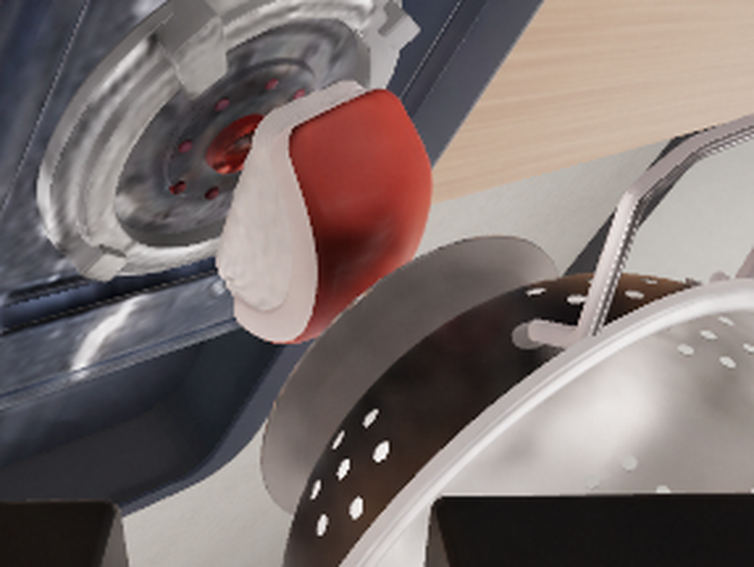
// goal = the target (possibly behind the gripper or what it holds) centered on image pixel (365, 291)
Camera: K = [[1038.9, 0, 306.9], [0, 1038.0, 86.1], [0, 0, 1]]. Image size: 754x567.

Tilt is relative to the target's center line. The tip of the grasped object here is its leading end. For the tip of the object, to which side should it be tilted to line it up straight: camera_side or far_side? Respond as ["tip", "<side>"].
["tip", "camera_side"]

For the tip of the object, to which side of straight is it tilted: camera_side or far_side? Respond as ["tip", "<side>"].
["tip", "far_side"]

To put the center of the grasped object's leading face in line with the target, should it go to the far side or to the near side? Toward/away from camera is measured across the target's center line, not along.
far side

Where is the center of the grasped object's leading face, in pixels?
[418, 381]

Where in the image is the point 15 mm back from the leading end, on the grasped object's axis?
[473, 447]

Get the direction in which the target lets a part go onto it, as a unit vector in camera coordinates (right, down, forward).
[-0.59, -0.64, 0.50]

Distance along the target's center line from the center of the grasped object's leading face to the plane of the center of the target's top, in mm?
20.1 mm

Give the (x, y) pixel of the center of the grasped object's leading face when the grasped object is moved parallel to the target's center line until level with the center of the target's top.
[344, 292]
